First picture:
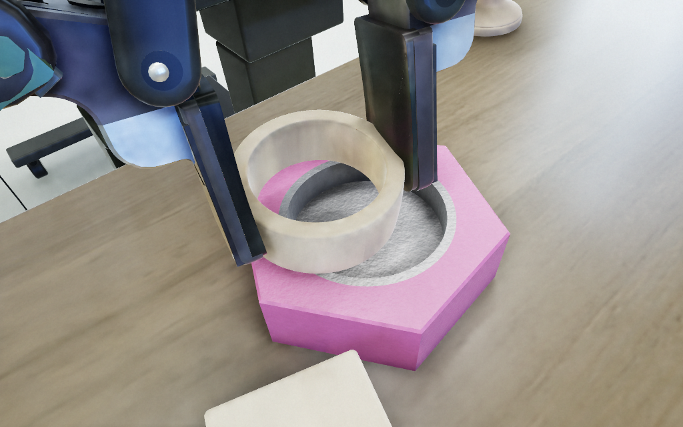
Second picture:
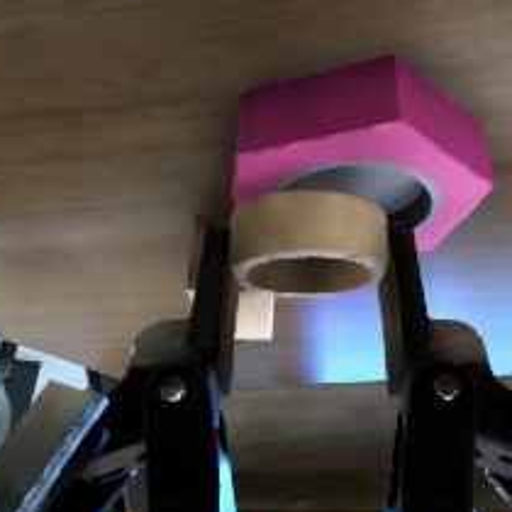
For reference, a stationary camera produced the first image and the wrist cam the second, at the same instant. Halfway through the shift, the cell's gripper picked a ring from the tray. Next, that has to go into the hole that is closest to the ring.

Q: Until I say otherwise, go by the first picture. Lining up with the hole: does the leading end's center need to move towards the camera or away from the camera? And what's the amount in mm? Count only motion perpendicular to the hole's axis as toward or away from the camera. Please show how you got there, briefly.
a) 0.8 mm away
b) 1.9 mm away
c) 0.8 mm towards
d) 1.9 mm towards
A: The first picture: leading end at (319, 205), hole at (366, 211)
The second picture: leading end at (308, 223), hole at (351, 211)
Let g be the gap along the axis, d the offset away from the first picture's camera, and s the offset to the right in the first picture
s ≈ -12.3 mm
In the first picture it looks 1.7 mm out along the axis: 0.68 g + 0.73 d + 0.06 s = 1.7
In the second picture it looks 2.5 mm out along the axis: 0.87 g - 0.43 d + 0.26 s = 2.5
Solving: g = 5.6 mm, d = -1.9 mm
=> b
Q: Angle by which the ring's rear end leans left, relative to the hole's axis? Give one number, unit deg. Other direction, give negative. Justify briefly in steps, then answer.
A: Leading end at (319, 205)
10 mm back along its center line: (317, 179)
If it were straight, that would be at (315, 177)
The difference has a component of 2.3 px right
At about 4.13 px/mm, that's 2.3 / 4.13 = 0.6 mm
Its rear end leans asin(0.6 / 10) = 3° that way, so its leading end points left
=> -3
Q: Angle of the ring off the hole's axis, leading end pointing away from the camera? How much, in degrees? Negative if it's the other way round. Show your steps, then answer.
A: Leading end at (319, 205)
10 mm back along its center line: (317, 179)
If it were straight, that would be at (315, 177)
The difference has a component of 2.5 px towards the camera
At about 2.81 px/mm, that's 2.5 / 2.81 = 0.9 mm
Its rear end leans asin(0.9 / 10) = 5° that way, so its leading end points away from the camera
=> 5
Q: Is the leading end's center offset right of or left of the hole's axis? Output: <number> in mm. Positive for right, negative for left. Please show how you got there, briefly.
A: Leading end at (319, 205), hole at (366, 211)
Gap along the axis ≈ 5.6 mm
Pushed straight in, it lands at (320, 220)
Its miss has a component of 45.8 px left
Scale that way ≈ 3.71 px/mm
Offset = 45.8 / 3.71 = 12.3 mm
=> -12.3
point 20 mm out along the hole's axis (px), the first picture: (365, 154)
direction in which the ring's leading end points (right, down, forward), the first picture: [-0.01, 0.61, 0.79]
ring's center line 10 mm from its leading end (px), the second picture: (308, 259)
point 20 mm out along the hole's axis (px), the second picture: (355, 279)
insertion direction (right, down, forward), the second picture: [-0.01, -0.90, 0.44]
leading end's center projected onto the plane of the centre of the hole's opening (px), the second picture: (308, 205)
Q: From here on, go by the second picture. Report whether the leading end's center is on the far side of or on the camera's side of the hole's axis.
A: camera's side
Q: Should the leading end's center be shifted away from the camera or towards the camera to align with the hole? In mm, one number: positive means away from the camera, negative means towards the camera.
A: 4.1
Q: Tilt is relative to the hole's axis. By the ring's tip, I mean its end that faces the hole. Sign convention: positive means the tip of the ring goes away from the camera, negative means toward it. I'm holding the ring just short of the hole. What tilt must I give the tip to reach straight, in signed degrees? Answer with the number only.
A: 6
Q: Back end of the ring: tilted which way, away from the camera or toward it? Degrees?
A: Away from the camera, 6°
